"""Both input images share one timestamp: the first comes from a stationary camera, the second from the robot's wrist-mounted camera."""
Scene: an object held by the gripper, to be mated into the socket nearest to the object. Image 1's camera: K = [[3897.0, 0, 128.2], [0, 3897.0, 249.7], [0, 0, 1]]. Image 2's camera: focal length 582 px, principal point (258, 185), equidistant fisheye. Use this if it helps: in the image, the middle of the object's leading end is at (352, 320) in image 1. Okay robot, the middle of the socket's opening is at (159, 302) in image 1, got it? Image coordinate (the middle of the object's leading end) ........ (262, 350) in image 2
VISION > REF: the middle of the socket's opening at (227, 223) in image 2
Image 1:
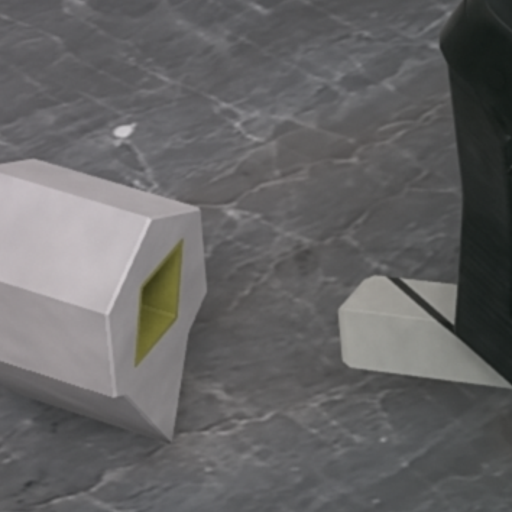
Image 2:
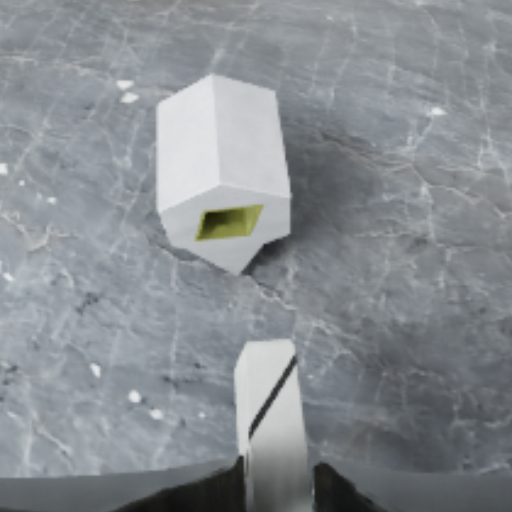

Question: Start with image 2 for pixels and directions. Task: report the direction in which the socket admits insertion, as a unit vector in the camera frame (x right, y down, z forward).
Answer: [-0.10, -0.83, 0.54]
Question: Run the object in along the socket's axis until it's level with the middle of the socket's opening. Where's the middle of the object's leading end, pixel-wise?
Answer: (248, 212)
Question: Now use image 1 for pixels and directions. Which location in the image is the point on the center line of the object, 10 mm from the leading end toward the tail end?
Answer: (406, 326)
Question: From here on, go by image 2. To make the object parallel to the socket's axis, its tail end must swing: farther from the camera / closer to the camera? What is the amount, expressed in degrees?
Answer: 13 degrees farther
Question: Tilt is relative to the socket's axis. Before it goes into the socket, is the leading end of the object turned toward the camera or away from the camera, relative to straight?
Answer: away
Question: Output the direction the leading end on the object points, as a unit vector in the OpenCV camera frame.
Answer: [-0.07, -0.69, 0.72]
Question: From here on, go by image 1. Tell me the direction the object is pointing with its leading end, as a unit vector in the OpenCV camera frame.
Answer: [-0.81, -0.09, 0.58]
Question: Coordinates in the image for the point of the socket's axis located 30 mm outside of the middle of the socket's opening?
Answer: (322, 353)
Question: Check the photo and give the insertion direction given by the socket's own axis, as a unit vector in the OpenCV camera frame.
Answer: [-0.86, -0.26, 0.43]
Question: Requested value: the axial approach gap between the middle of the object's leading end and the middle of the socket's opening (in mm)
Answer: 33.0
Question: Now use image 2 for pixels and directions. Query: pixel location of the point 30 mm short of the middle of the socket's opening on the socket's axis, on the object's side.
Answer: (238, 345)
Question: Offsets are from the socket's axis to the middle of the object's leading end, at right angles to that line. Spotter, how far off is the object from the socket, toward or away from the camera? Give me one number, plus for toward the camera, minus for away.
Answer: +4.2 mm
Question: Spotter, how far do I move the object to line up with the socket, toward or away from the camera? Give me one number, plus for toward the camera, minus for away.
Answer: -4.2 mm
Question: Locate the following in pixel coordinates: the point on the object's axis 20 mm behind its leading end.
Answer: (270, 440)
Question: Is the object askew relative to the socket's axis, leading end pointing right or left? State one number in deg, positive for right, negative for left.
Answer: 2
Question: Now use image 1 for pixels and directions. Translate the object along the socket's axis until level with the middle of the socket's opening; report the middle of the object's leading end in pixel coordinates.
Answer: (172, 265)
